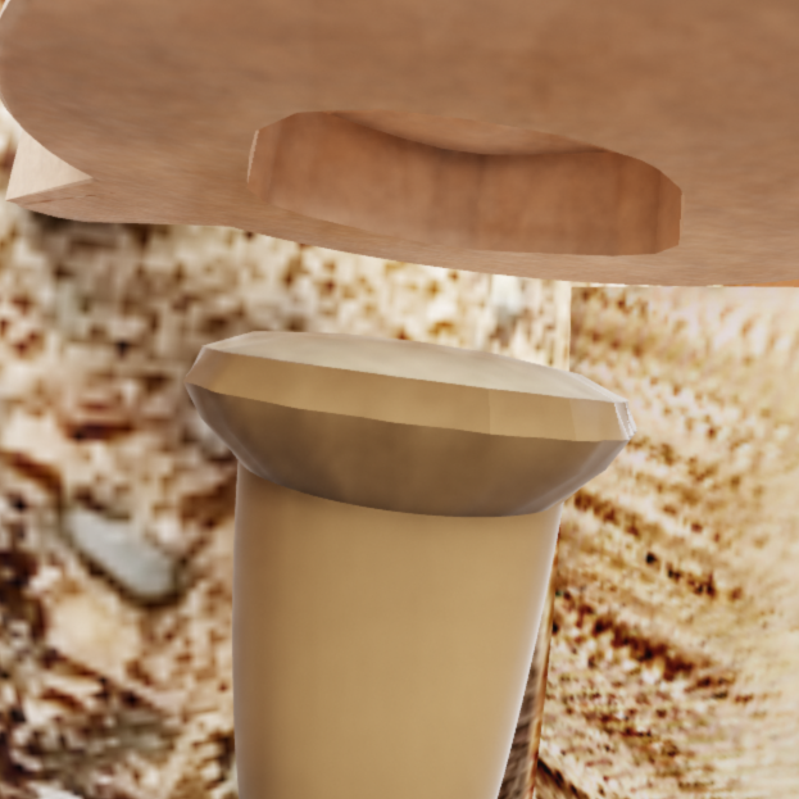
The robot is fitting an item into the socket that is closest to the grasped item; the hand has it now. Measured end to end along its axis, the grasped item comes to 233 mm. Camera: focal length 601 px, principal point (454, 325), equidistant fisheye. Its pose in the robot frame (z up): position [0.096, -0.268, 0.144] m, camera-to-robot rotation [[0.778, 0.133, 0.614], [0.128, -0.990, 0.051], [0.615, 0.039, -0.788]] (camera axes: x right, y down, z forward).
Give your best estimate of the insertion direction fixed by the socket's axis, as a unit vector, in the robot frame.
[0.00, 1.00, 0.00]
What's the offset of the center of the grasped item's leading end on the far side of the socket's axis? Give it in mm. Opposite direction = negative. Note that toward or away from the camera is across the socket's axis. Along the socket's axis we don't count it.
-4.2
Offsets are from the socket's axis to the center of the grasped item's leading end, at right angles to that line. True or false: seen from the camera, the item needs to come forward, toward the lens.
False
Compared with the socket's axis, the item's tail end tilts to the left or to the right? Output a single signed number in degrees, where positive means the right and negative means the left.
0
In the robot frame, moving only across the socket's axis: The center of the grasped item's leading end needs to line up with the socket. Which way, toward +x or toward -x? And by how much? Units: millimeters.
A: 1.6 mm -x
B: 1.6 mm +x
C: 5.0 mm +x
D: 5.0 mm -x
C
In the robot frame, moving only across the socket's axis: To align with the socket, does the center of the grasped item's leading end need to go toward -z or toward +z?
-z
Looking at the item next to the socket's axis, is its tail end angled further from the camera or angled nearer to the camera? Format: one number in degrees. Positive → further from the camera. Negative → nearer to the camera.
-1
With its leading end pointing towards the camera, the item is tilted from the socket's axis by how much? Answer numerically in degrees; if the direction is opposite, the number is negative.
-1
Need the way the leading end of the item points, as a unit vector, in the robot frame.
[0.02, 1.00, -0.02]
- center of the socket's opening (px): (464, 207)
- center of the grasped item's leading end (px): (418, 341)
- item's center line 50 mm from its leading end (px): (371, 736)
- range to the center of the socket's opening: 7.3 cm
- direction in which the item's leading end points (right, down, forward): [0.13, -0.99, 0.08]
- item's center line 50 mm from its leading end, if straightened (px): (372, 731)
